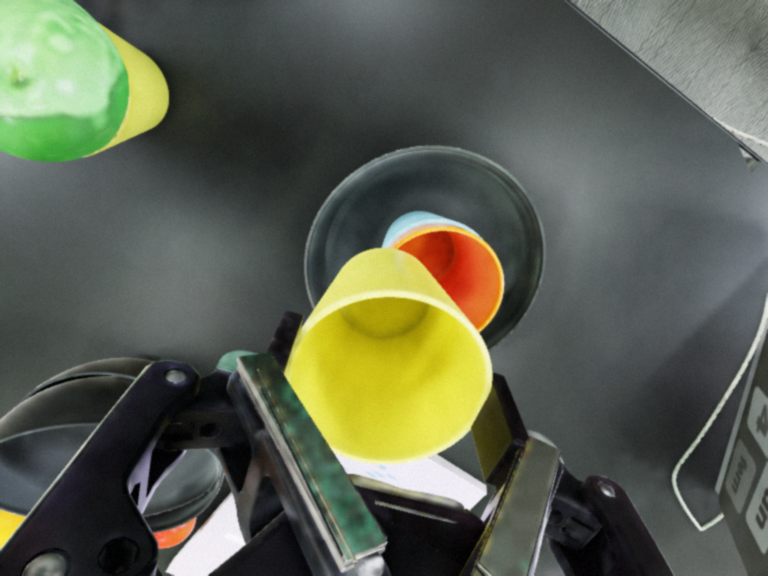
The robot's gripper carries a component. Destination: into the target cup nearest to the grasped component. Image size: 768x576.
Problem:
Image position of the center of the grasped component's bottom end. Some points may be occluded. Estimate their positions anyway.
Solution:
(383, 294)
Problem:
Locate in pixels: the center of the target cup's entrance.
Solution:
(439, 291)
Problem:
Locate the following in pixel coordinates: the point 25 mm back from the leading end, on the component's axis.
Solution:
(384, 315)
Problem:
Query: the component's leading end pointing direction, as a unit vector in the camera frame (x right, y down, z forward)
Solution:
[-0.02, -0.40, 0.92]
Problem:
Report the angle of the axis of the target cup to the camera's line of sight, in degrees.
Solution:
24°
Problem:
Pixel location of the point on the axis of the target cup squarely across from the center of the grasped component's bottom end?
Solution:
(445, 303)
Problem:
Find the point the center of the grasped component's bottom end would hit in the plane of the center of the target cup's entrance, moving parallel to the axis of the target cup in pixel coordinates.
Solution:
(382, 282)
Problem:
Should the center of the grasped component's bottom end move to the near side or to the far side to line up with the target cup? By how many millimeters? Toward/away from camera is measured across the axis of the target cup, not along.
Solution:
far side, 15.9 mm
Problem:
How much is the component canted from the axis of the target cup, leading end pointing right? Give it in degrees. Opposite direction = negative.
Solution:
+2
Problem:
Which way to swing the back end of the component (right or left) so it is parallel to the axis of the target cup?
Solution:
right
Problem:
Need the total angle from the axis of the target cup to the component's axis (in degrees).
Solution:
3°
